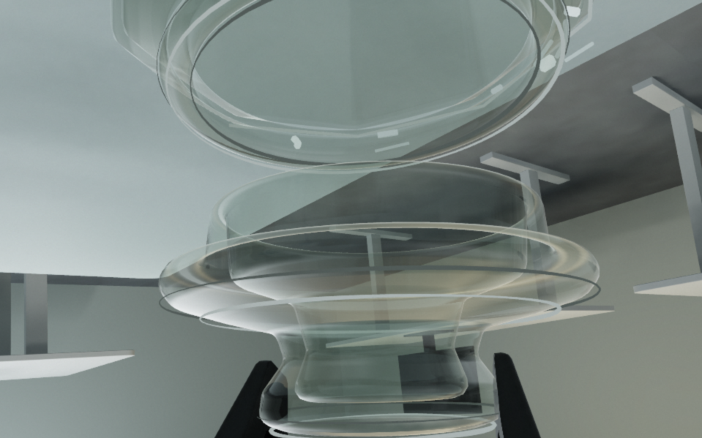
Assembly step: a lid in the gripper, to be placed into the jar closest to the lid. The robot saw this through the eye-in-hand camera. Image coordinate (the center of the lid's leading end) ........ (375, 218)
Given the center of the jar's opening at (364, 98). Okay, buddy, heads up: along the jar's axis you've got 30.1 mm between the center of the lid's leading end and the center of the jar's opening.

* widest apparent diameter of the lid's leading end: 332 px
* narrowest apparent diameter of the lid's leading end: 94 px
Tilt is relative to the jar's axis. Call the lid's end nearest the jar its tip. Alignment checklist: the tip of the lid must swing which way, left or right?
left
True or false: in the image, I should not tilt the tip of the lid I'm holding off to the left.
False
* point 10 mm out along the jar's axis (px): (368, 136)
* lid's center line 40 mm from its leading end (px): (381, 387)
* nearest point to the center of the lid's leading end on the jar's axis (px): (376, 216)
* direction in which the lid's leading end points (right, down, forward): [-0.03, -0.99, 0.14]
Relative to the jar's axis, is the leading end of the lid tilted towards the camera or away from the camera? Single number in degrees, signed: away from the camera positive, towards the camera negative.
-1
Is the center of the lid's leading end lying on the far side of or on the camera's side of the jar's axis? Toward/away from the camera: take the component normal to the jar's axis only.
far side
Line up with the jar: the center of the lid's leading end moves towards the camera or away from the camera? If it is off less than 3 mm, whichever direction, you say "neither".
neither
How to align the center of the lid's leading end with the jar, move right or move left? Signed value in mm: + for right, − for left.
0.3
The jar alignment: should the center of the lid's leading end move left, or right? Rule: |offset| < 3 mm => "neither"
neither
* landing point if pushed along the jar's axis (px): (363, 102)
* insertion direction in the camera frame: [-0.10, -0.98, 0.15]
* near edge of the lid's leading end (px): (369, 157)
